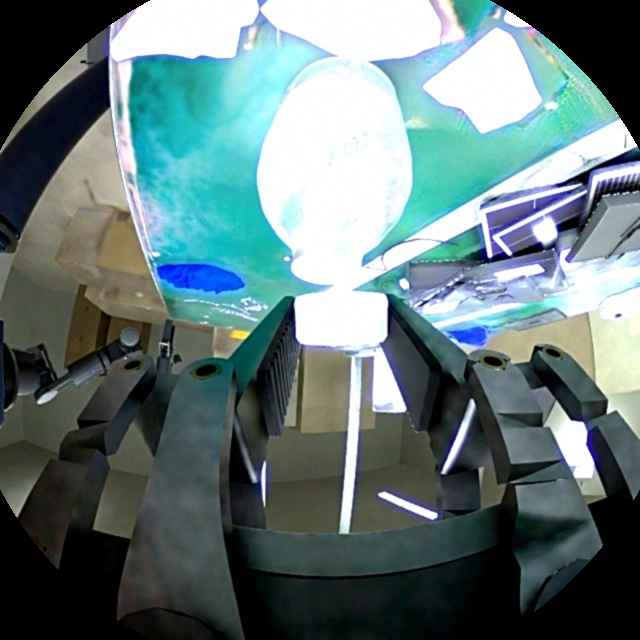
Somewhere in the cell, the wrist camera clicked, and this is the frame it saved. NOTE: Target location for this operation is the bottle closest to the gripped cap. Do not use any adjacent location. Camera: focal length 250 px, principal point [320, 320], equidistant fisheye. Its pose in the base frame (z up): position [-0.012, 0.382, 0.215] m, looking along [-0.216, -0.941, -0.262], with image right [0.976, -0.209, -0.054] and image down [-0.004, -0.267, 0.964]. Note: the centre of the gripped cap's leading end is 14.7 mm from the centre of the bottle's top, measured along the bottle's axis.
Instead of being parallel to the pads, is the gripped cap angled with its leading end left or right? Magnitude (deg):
0 degrees

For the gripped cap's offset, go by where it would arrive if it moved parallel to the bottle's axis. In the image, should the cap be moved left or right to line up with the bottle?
Left

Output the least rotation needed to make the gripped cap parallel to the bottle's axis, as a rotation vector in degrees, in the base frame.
[-14, -1, 0]

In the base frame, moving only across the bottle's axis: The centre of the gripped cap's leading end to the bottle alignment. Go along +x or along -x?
-x

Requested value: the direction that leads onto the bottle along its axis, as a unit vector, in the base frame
[0.00, 0.00, -1.00]

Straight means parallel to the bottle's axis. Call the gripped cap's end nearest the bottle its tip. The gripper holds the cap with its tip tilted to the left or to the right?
The tip is tilted to the left.

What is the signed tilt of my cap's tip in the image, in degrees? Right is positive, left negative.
-4°

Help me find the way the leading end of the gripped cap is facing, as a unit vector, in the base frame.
[-0.02, 0.24, -0.97]

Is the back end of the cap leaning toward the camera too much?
No

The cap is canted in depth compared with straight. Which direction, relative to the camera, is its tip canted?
Toward the camera

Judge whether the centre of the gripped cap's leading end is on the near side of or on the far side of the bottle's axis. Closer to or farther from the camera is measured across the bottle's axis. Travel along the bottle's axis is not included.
near side

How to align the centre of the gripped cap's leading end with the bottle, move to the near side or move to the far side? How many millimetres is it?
far side, 6.0 mm

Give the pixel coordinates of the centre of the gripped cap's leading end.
[340, 297]

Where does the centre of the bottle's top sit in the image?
[326, 270]

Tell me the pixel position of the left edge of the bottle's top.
[291, 269]

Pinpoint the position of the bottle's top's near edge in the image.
[326, 252]

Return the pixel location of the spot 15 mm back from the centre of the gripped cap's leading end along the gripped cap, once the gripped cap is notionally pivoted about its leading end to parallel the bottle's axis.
[339, 335]

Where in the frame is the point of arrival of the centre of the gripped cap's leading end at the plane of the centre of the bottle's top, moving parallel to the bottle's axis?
[341, 264]

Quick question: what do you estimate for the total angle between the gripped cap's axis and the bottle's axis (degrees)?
14 degrees
